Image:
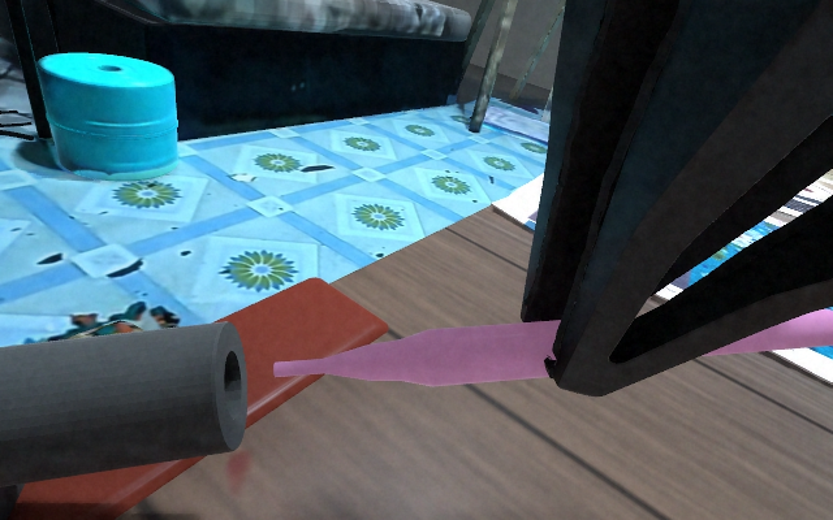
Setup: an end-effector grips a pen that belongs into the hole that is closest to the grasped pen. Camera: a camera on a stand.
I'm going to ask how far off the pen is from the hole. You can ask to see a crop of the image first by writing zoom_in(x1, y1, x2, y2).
zoom_in(170, 190, 500, 520)
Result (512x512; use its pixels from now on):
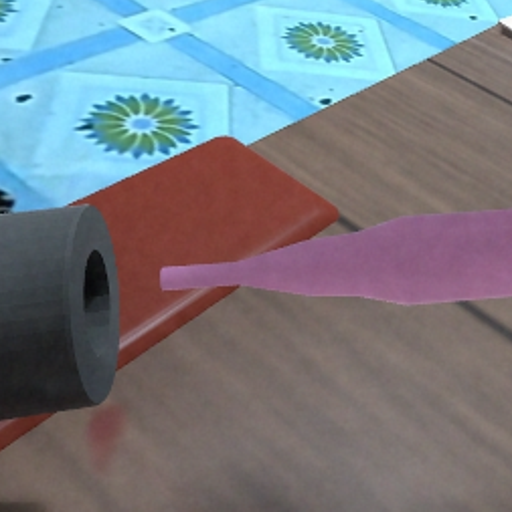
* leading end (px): (162, 279)
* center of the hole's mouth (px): (97, 301)
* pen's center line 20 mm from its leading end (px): (325, 266)
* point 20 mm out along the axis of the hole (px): (257, 280)
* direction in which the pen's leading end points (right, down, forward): [-0.99, 0.05, -0.11]
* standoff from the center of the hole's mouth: 9 mm
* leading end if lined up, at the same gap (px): (169, 291)
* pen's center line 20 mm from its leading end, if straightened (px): (325, 258)
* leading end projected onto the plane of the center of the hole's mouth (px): (86, 288)
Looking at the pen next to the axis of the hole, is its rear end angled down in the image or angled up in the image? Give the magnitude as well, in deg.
3° down
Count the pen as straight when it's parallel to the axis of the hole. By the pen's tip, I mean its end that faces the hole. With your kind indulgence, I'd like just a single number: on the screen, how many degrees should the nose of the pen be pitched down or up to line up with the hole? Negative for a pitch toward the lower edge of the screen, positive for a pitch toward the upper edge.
-3°
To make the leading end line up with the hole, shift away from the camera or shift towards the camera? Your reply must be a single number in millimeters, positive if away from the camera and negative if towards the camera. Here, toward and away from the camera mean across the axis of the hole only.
5
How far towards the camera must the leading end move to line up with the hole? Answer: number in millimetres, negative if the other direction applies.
-5
